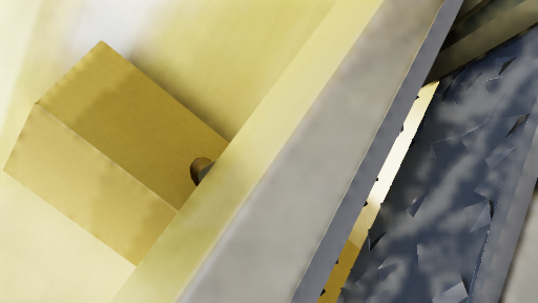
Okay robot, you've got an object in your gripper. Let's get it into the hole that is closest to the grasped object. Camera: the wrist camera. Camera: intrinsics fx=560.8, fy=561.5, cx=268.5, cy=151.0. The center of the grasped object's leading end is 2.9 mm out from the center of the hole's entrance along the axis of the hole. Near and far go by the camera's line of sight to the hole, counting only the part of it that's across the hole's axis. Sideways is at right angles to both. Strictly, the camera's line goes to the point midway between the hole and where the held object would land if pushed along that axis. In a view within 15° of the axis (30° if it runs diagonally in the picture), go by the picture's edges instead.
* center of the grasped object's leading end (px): [219, 190]
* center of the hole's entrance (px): [216, 182]
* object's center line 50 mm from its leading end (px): [363, 86]
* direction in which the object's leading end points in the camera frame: [-0.52, 0.39, 0.76]
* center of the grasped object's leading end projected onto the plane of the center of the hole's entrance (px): [214, 194]

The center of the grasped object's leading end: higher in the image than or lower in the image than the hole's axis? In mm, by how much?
lower, 2.0 mm

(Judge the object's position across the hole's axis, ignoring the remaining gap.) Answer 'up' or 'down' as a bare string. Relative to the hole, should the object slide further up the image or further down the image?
up

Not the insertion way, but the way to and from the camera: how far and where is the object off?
2.7 mm too close to the camera

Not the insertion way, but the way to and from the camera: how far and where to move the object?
2.7 mm farther from the camera

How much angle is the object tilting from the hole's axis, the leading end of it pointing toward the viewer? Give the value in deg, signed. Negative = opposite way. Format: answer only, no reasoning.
-1.1

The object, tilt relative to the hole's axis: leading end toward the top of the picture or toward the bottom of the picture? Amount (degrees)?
up, 0.3°
